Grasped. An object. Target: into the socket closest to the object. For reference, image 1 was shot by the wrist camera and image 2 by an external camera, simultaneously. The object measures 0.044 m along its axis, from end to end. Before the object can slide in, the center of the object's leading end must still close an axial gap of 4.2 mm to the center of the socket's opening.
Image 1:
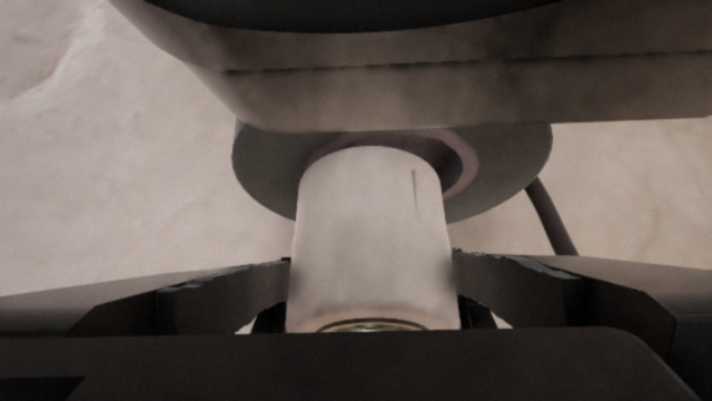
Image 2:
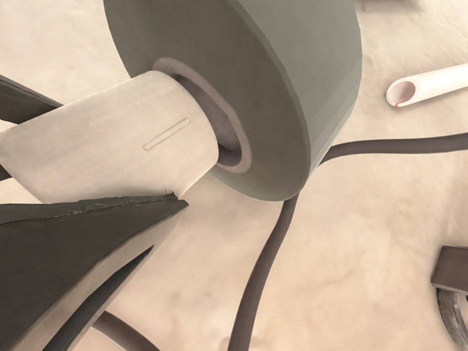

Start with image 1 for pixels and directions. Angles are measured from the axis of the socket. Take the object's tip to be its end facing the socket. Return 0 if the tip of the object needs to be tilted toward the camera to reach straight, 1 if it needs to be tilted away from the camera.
0
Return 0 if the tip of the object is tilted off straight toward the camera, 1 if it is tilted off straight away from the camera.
1
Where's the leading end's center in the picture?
(369, 189)
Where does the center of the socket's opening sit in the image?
(389, 176)
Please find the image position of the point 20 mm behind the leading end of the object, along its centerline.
(370, 250)
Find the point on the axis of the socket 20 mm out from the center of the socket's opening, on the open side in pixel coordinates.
(393, 238)
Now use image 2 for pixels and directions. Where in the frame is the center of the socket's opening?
(200, 128)
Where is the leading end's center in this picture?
(182, 125)
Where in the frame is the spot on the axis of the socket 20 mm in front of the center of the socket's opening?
(163, 160)
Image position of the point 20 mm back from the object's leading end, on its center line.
(139, 154)
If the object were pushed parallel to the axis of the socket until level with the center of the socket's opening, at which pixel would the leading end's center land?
(189, 119)
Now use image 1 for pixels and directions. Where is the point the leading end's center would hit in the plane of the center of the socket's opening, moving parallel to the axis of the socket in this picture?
(368, 177)
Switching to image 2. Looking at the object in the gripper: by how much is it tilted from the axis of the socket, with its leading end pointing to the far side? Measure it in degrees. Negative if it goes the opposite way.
6
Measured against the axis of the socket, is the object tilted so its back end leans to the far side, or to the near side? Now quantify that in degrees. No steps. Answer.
6 deg to the near side
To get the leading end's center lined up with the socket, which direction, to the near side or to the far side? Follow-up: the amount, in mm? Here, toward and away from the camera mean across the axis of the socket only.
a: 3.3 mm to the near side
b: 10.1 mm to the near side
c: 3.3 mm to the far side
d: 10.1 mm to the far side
a
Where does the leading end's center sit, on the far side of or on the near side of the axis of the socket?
far side
